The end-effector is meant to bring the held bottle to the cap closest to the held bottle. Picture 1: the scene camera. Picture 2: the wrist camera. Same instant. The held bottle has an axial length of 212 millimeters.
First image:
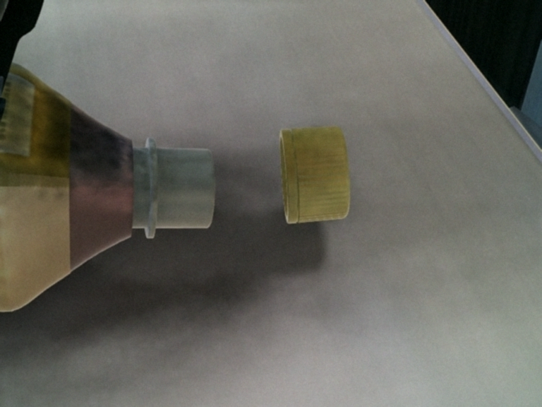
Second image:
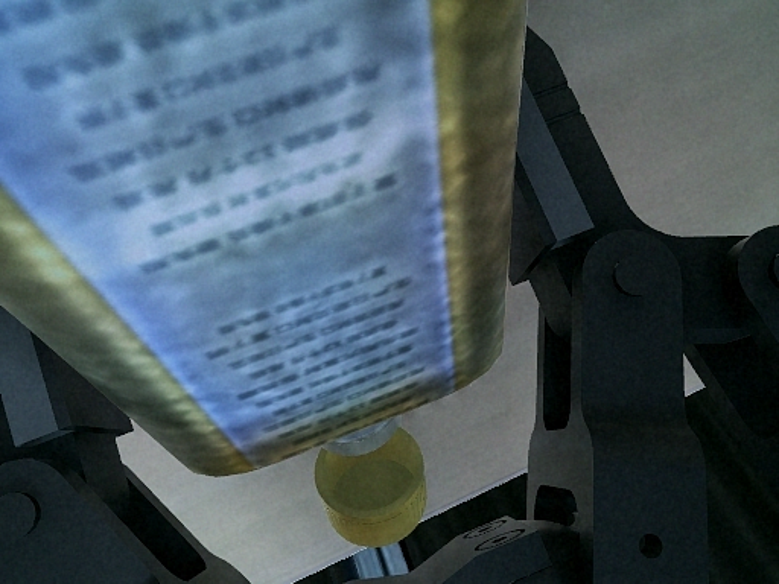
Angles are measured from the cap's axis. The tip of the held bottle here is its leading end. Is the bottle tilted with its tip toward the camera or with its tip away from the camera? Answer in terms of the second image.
It's tilted 12° with its tip away from the camera.
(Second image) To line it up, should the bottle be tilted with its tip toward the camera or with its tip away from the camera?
Tilt it 12° with its tip toward the camera.
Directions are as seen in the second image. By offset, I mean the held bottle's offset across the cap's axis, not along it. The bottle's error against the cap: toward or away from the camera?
Away
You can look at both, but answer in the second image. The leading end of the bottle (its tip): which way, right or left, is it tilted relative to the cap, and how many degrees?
Right, 3°
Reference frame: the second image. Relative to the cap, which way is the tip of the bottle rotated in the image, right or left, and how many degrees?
Right, 3 degrees
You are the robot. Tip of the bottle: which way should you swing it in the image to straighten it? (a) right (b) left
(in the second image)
b
